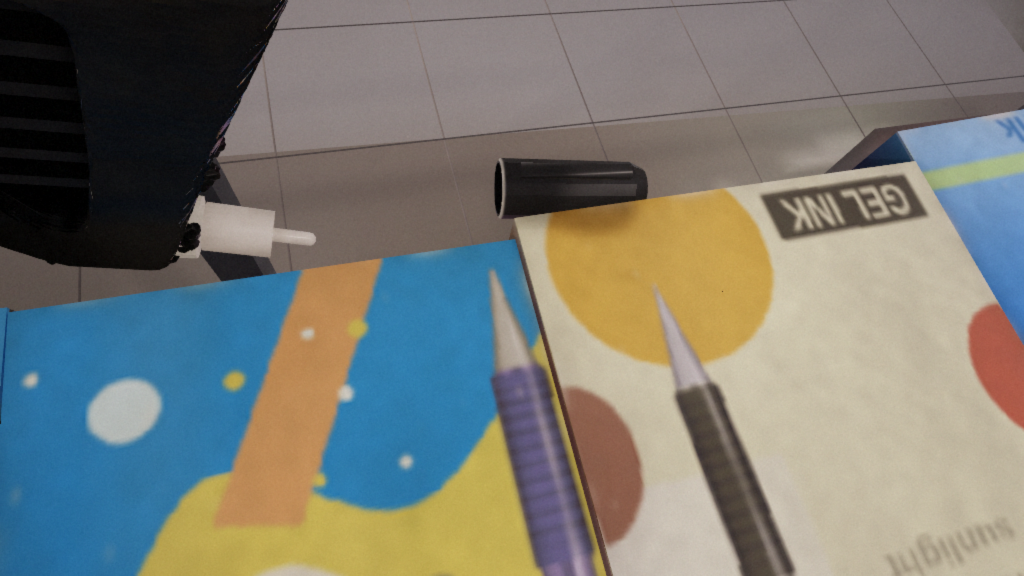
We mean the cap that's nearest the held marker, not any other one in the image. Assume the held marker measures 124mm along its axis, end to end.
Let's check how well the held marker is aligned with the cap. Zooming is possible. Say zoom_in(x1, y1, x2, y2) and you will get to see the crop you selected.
zoom_in(150, 60, 600, 510)
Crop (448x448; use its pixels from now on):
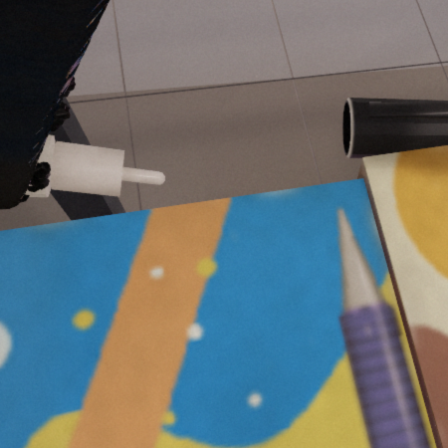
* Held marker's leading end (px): (165, 179)
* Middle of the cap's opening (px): (346, 128)
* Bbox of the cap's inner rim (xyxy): [343, 101, 350, 153]
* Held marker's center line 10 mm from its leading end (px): (98, 170)
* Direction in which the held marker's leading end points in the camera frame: [0.92, 0.10, 0.38]
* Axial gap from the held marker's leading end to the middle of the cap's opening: 30.2 mm
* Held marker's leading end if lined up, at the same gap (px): (163, 126)
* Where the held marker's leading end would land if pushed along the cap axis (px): (347, 177)

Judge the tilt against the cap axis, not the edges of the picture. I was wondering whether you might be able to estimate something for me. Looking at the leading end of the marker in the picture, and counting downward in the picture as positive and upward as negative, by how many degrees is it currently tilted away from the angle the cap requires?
+8.4°

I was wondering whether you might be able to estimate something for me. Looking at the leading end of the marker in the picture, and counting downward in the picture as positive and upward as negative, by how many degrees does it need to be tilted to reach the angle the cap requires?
-8.4°

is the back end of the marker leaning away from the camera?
no

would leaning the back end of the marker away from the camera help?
yes
